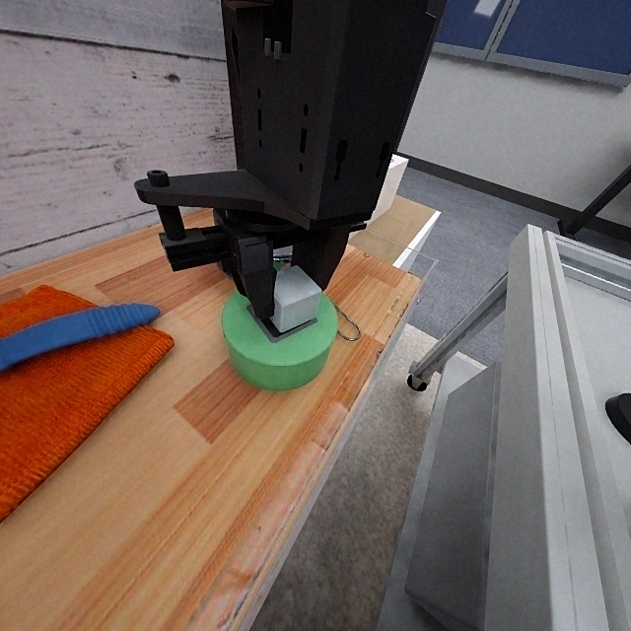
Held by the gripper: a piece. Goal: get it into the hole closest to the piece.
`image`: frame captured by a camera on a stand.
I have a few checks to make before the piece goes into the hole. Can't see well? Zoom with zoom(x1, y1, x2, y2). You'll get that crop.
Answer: zoom(230, 250, 350, 370)
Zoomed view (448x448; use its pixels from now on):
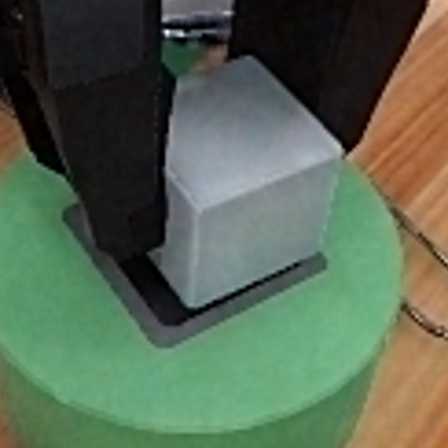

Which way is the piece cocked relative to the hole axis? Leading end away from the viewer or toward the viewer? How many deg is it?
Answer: 0°

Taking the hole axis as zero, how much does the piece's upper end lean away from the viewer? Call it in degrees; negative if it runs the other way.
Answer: 0

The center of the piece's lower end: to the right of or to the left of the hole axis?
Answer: right

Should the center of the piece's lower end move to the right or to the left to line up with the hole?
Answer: left

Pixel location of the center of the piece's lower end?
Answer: [216, 231]

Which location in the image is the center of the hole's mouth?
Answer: [195, 238]

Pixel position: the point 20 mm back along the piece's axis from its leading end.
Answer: [227, 138]

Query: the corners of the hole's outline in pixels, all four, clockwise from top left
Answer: [81, 215], [220, 160], [309, 261], [165, 331]

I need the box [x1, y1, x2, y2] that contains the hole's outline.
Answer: [81, 160, 309, 331]

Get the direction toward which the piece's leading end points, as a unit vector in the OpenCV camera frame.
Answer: [-0.17, 0.65, 0.74]

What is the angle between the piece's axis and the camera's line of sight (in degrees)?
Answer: 42°

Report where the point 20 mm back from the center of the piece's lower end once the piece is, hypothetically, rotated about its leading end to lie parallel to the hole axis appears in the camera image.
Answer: [224, 137]

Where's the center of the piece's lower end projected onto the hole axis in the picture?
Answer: [195, 234]

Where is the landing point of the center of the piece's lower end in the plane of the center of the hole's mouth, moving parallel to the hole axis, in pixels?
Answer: [216, 235]

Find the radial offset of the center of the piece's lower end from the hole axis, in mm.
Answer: 3.4 mm
